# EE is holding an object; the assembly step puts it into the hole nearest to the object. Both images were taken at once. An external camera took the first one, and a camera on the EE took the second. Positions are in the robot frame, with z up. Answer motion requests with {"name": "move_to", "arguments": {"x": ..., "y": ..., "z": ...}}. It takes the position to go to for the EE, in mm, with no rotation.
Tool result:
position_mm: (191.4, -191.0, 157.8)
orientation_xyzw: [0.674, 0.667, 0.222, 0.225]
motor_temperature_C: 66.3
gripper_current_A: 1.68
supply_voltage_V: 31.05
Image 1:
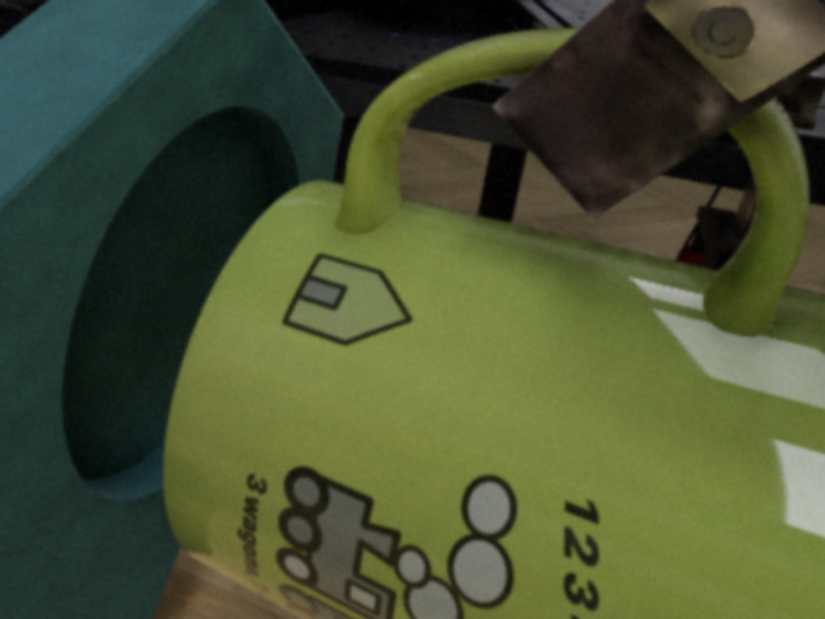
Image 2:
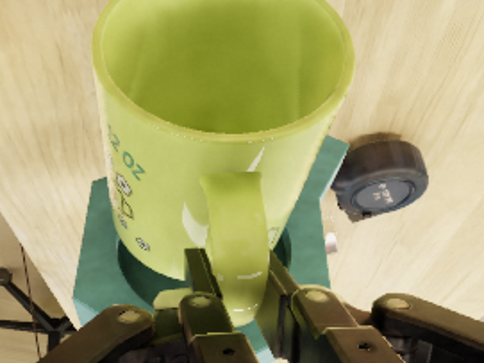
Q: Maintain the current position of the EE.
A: {"name": "move_to", "arguments": {"x": 191.4, "y": -191.0, "z": 157.8}}
